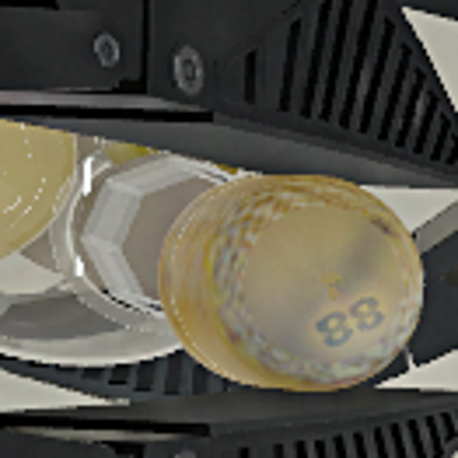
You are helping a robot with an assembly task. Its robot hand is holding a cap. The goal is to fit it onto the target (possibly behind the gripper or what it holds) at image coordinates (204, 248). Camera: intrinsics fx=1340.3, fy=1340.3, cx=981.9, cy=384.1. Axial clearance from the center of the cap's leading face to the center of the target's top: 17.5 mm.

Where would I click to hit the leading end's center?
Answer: (271, 281)

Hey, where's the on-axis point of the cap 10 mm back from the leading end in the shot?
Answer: (303, 283)

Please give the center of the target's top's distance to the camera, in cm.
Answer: 23.8 cm

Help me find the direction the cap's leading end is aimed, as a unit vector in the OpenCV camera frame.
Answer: [-0.78, -0.07, 0.62]

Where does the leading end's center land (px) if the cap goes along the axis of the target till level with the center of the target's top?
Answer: (224, 265)

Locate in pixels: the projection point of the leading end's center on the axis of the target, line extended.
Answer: (251, 264)

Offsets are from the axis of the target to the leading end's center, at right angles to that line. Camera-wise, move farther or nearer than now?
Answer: Nearer

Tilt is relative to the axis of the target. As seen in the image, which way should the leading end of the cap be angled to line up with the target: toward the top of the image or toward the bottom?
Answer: top

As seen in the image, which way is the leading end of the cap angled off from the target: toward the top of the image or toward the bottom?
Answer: bottom
